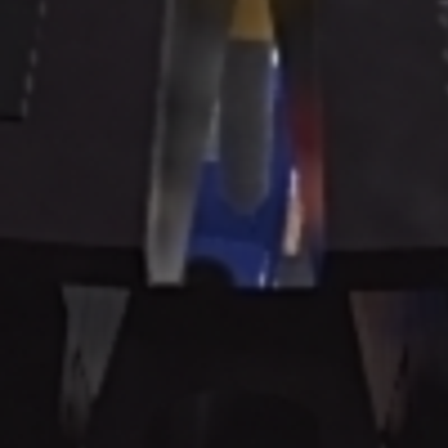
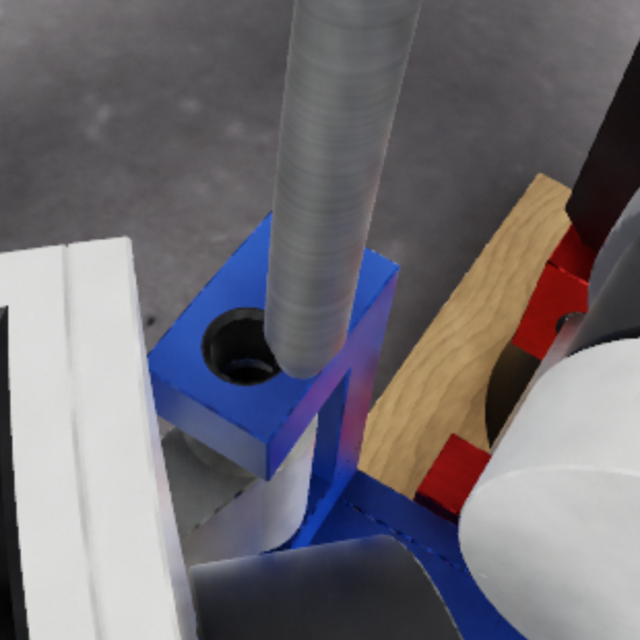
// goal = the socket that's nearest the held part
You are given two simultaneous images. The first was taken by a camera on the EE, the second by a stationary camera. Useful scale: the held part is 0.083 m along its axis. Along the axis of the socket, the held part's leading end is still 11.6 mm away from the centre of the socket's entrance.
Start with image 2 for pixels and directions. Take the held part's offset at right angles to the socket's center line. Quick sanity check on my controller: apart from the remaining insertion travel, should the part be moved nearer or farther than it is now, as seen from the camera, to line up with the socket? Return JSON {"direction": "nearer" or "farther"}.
{"direction": "farther"}
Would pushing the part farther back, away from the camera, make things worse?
No
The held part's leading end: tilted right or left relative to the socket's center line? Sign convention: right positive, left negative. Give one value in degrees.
-1
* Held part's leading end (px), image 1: [243, 202]
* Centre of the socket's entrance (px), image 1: [203, 283]
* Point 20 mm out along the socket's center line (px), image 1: [199, 225]
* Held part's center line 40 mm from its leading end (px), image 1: [245, 46]
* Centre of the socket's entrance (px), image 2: [246, 345]
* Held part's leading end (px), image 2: [301, 359]
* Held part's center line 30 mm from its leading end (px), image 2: [336, 120]
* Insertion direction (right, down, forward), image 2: [-0.27, 0.46, 0.85]
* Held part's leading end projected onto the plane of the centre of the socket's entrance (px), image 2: [295, 421]
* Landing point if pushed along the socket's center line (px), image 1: [243, 236]
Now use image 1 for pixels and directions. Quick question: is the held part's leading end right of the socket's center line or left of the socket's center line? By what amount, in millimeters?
Right, 6.0 mm
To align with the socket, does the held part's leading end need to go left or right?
Left
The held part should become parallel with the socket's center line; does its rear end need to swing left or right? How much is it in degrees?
0 degrees
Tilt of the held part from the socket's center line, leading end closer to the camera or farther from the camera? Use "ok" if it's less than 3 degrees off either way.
ok
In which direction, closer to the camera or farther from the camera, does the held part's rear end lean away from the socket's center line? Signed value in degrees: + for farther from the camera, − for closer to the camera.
+1
